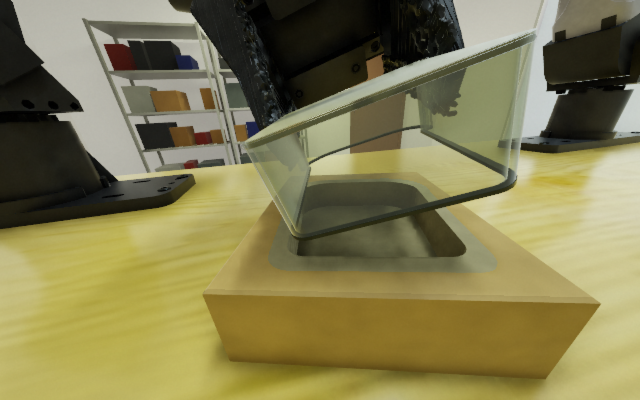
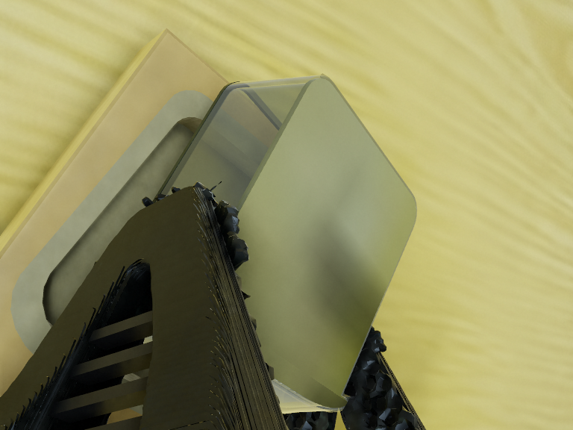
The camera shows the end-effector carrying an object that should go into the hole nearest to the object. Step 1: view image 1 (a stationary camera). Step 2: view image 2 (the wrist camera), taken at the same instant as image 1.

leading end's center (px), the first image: (369, 166)
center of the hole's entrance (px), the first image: (361, 206)
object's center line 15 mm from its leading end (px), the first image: (358, 121)
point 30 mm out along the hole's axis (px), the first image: (363, 126)
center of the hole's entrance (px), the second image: (198, 268)
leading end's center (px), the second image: (236, 250)
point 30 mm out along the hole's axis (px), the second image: (250, 288)
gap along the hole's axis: 18 mm
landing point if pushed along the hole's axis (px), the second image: (207, 243)
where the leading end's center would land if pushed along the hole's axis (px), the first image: (367, 213)
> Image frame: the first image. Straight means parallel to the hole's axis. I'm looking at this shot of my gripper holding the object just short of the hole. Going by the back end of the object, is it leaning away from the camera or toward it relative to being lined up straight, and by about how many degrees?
Toward the camera, 9°
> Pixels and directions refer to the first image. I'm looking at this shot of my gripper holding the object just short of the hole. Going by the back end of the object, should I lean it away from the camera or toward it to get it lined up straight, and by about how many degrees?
Away from the camera, 9°
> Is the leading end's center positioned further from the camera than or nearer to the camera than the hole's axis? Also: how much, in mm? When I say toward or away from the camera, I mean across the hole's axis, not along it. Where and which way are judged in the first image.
6 mm nearer
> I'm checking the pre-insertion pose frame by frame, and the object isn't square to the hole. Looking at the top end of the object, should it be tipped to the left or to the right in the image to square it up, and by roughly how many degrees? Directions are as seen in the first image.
To the right, about 15°
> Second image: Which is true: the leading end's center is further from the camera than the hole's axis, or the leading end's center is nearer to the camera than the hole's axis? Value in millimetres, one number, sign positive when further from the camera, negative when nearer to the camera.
0
